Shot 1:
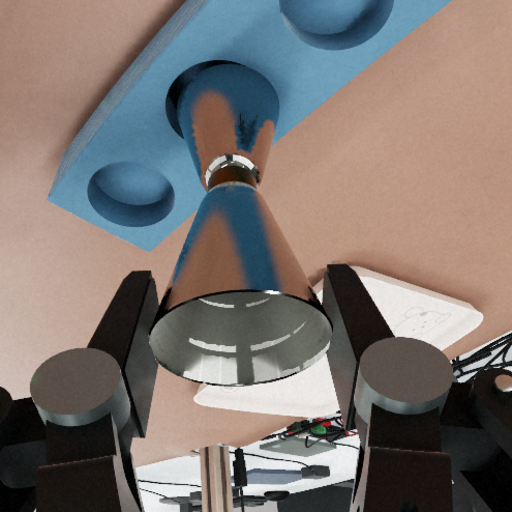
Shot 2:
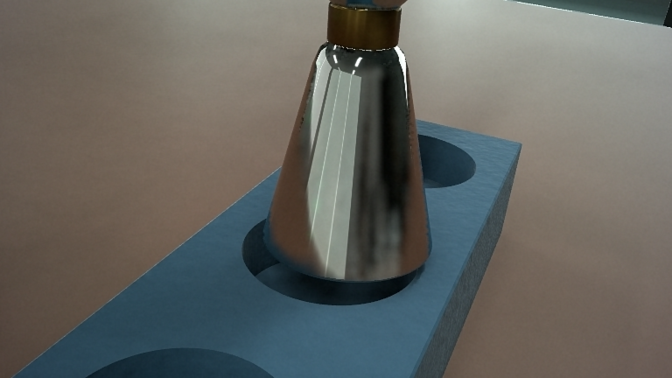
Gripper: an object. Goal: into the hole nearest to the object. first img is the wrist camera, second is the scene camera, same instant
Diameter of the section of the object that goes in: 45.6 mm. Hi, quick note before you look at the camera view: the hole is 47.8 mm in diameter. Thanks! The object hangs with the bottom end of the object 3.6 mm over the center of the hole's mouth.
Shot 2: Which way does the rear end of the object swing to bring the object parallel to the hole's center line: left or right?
Right
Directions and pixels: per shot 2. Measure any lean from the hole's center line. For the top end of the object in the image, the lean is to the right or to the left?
left
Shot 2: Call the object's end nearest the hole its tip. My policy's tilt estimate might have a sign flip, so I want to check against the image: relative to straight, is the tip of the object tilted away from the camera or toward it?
The tip is tilted toward the camera.
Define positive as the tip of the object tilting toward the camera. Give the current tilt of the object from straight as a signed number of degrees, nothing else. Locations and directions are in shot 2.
3
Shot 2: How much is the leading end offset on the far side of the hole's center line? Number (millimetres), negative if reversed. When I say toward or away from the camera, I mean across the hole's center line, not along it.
+2.0
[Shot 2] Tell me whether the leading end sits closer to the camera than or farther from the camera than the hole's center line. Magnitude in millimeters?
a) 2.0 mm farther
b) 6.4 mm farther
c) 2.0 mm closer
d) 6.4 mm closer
a
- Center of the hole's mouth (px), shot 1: (218, 107)
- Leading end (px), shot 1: (228, 110)
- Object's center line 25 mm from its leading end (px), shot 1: (229, 141)
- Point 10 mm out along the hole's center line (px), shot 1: (218, 119)
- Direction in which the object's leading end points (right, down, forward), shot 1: [-0.09, -0.69, 0.72]
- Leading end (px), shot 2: (347, 237)
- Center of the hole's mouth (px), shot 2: (330, 250)
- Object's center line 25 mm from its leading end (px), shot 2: (354, 150)
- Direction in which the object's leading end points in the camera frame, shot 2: [-0.06, 0.91, 0.41]
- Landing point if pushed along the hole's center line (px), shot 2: (346, 248)
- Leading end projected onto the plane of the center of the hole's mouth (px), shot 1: (228, 106)
